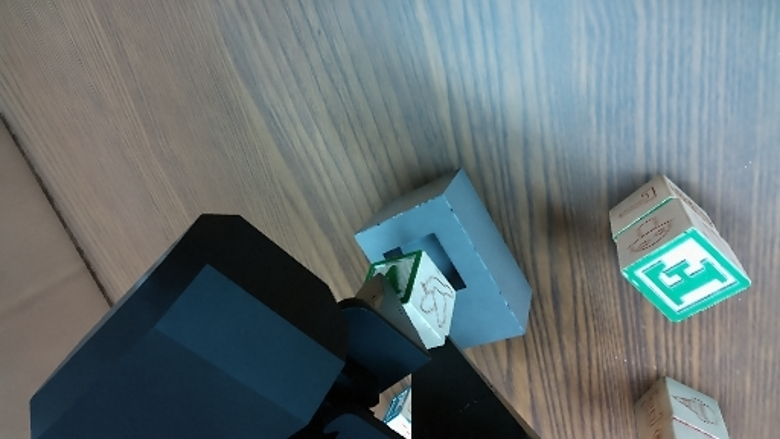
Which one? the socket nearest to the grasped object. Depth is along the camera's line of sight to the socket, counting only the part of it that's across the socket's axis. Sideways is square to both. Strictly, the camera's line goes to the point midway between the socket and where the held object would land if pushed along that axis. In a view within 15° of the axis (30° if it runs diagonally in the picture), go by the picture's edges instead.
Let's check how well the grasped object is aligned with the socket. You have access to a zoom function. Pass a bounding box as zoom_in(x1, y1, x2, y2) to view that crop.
zoom_in(320, 160, 520, 360)
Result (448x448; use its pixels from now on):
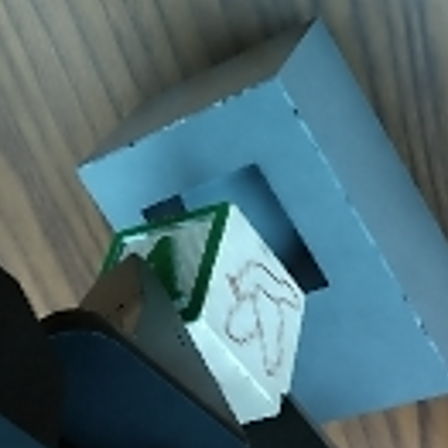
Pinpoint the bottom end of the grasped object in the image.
[210, 262]
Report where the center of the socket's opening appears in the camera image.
[232, 247]
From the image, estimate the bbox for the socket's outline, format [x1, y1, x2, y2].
[139, 161, 330, 324]
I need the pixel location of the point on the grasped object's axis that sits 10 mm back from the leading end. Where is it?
[199, 300]
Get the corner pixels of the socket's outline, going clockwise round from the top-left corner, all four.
[139, 210], [255, 161], [330, 285], [211, 324]
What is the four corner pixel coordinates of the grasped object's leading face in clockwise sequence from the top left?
[113, 231], [233, 197], [307, 294], [190, 318]
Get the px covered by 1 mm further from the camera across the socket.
3.5
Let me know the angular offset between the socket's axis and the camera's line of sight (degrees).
36°
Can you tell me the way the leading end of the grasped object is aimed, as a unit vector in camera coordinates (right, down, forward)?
[0.25, -0.66, 0.71]
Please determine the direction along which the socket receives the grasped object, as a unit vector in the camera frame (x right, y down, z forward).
[0.36, -0.42, 0.83]
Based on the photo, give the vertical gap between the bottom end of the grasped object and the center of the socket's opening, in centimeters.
2.2 cm
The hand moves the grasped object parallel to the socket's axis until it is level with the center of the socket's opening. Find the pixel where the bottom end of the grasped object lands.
[241, 210]
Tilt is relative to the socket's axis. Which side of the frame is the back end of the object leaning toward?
Right
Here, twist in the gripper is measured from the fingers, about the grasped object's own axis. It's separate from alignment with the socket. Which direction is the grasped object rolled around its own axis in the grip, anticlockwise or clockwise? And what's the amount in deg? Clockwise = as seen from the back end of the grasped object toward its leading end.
clockwise, 11°
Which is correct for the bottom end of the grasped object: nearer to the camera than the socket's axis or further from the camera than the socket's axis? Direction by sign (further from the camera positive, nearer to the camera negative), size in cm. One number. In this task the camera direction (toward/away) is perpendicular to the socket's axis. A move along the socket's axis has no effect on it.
-1.0
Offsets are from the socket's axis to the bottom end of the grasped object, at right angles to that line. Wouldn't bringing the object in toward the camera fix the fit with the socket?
No
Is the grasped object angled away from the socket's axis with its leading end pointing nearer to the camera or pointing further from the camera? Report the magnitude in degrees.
nearer, 13°
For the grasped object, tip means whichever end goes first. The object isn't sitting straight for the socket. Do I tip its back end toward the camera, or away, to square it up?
Toward
